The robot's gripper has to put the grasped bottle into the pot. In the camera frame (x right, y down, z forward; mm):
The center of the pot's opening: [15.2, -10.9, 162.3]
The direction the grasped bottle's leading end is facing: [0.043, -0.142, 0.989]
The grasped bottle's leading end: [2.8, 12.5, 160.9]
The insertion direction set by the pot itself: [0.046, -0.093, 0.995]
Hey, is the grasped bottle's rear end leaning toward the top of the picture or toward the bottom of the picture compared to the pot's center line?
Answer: down

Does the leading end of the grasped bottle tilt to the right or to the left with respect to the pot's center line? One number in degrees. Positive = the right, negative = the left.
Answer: 0

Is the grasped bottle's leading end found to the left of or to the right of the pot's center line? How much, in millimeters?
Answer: 12 mm left

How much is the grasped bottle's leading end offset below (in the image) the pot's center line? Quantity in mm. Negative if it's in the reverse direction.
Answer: 23
